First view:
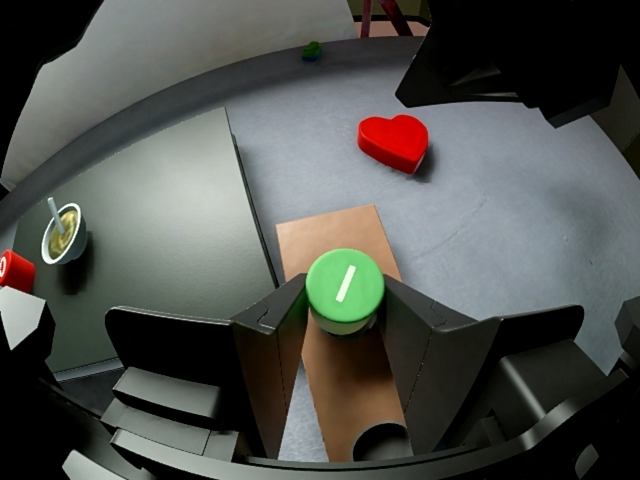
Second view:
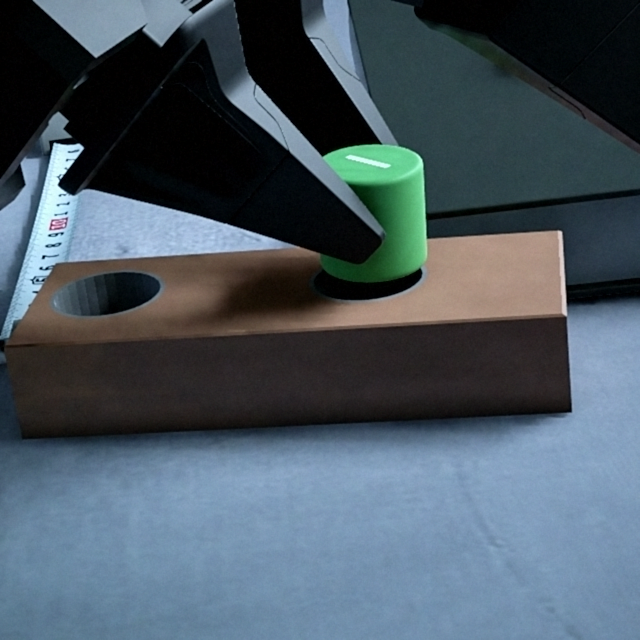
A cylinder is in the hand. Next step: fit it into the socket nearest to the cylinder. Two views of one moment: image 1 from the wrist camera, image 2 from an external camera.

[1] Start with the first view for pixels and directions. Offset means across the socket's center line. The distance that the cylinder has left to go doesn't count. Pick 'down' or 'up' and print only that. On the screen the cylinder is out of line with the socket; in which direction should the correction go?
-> down
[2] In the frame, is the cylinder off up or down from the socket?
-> up
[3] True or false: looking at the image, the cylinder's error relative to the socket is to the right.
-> False
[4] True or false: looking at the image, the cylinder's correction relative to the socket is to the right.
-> True
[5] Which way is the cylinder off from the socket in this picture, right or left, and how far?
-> Left, 2.9 mm
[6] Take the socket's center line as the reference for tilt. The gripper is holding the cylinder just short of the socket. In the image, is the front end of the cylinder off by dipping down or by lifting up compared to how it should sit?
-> down
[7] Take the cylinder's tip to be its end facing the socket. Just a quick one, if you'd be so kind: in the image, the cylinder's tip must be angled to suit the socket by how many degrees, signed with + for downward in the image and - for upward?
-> -3°
